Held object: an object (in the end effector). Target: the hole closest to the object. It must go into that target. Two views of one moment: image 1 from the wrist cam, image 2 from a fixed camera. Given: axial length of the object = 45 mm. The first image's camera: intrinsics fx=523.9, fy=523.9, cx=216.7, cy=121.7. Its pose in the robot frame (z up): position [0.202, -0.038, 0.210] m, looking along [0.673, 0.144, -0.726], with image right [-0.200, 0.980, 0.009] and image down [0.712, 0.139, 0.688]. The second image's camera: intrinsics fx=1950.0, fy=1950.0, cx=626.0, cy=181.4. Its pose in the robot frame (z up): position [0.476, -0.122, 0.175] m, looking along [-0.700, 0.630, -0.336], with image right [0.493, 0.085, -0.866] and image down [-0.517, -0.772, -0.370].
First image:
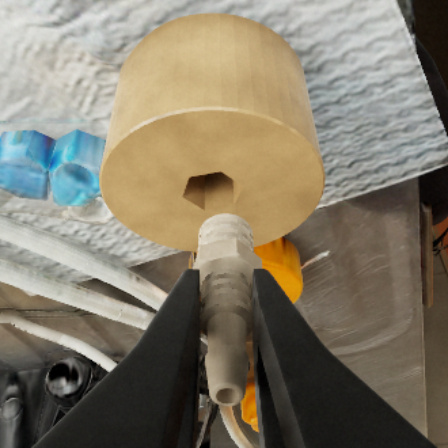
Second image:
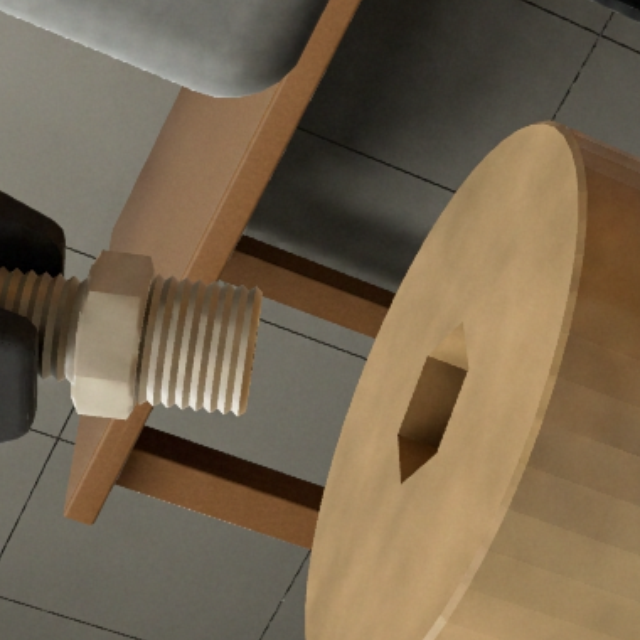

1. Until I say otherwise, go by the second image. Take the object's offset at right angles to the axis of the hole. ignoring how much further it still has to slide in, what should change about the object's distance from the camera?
make it closer

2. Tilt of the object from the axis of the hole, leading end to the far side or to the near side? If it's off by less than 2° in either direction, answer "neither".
Near side

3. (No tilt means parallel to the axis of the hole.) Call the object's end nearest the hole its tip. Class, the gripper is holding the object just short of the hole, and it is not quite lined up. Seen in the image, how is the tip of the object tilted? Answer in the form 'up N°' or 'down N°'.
up 13°

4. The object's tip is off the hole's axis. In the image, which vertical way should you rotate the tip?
Down

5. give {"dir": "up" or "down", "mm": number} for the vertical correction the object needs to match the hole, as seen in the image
{"dir": "up", "mm": 1}

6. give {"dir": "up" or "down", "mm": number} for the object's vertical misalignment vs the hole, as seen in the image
{"dir": "down", "mm": 1}

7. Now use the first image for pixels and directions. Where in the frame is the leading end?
(225,234)

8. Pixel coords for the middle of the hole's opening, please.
(212,191)

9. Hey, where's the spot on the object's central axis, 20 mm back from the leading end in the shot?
(226,292)

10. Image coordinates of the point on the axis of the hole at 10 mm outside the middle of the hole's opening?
(212,221)

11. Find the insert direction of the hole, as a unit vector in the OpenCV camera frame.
[-0.01, -0.69, 0.73]

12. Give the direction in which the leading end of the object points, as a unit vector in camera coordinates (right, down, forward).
[0.01, -0.43, 0.90]

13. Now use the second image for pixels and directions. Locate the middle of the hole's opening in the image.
(432,402)

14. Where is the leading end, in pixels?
(254,352)

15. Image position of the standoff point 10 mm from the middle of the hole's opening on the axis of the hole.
(342,369)

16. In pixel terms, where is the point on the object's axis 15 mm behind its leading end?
(104,333)

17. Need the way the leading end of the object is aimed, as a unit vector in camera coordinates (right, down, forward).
[0.98, 0.14, 0.16]

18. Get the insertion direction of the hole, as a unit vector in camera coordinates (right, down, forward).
[0.87, 0.37, 0.34]

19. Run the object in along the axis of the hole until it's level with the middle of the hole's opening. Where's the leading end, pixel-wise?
(411,409)

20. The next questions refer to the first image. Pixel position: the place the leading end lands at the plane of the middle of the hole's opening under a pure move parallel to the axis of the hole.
(224,179)
